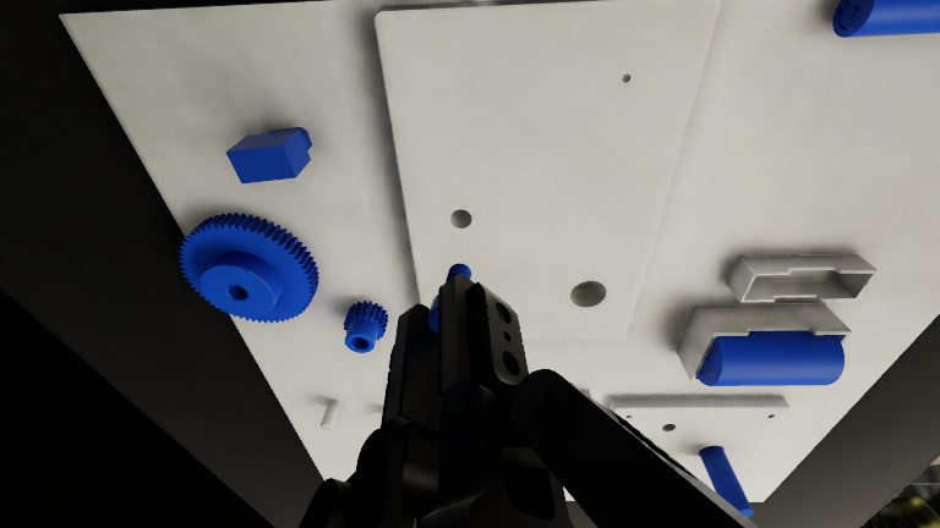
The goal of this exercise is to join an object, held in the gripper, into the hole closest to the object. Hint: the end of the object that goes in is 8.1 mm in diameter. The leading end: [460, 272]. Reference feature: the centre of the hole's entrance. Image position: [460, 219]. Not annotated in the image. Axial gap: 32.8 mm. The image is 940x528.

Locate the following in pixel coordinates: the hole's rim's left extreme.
[450, 218]
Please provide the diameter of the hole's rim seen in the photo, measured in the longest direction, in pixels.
22 px
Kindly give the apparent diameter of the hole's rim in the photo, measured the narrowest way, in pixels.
18 px
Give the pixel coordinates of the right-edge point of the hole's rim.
[471, 220]
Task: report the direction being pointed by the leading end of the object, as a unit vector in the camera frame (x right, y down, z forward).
[0.11, -0.52, 0.85]
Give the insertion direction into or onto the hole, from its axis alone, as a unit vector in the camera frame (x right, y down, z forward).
[0.02, -0.61, 0.79]
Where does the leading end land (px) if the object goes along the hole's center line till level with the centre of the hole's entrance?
[463, 223]
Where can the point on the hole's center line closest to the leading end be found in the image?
[457, 267]
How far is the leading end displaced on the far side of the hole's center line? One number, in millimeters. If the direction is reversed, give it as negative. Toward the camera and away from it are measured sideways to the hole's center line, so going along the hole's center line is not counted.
2.1
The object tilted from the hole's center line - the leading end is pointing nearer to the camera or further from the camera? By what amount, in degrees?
Unclear from this view: probably between 12 deg nearer and 17 deg further. A closer look or another angle would help.
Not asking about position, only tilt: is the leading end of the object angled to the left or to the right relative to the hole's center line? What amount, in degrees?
Unclear from this view: probably between 14 deg left and 15 deg right. A closer look or another angle would help.
